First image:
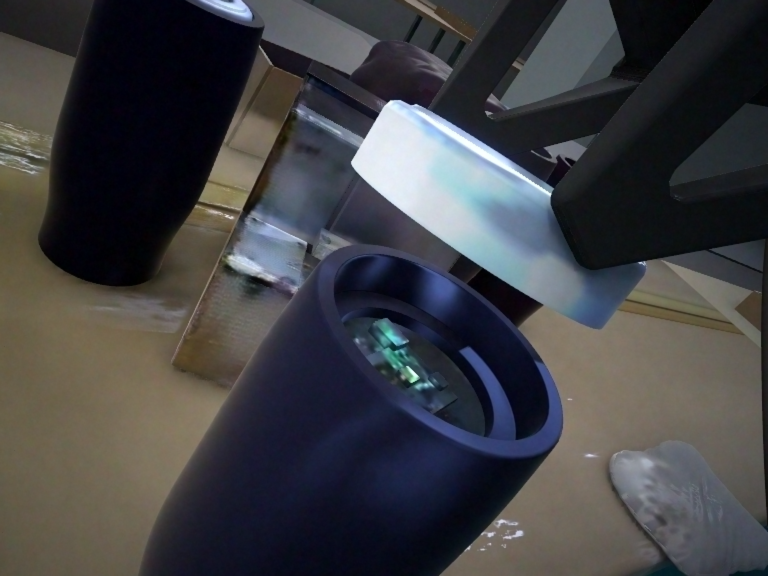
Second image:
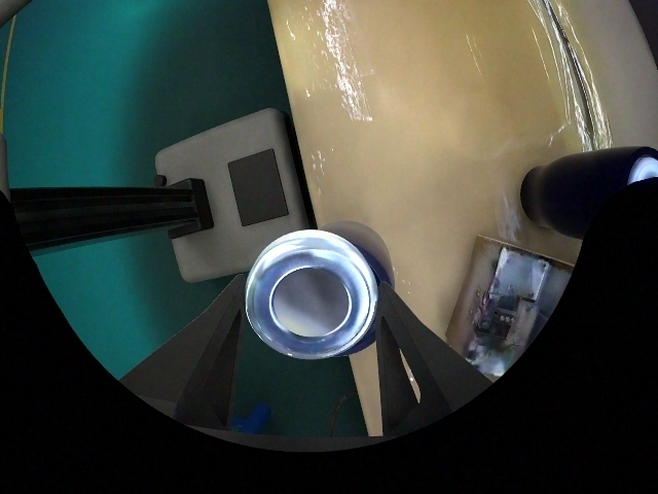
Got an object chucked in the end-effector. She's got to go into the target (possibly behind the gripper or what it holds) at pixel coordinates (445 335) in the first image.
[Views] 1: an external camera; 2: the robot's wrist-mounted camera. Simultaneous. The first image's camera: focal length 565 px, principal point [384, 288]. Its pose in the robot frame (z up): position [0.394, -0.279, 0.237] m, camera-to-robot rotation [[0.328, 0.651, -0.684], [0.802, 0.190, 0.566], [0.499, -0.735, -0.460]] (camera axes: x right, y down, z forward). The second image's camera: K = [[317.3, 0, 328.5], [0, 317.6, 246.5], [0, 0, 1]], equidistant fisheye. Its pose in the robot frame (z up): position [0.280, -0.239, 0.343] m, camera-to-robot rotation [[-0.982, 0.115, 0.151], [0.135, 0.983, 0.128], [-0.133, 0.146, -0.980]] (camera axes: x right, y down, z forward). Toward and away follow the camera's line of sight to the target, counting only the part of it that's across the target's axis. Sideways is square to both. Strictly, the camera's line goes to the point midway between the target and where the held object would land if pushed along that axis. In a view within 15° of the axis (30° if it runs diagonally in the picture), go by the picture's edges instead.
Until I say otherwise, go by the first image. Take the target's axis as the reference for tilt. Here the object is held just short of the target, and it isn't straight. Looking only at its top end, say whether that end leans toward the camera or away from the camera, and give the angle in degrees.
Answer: Away from the camera, 12°
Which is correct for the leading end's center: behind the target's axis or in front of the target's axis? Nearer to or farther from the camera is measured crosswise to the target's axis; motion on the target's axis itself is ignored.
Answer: in front
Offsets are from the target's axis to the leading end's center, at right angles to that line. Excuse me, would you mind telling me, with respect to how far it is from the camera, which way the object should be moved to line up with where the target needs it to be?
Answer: Farther from the camera
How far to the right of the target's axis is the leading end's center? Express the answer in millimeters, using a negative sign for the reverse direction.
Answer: -7.5
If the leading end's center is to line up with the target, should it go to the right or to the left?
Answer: right
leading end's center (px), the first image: [476, 240]
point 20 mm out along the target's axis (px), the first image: [492, 275]
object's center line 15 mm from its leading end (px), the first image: [519, 177]
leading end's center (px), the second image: [311, 291]
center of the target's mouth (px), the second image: [330, 301]
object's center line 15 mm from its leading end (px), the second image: [311, 304]
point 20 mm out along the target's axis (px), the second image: [325, 313]
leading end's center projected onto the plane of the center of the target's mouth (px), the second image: [320, 277]
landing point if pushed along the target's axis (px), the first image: [403, 337]
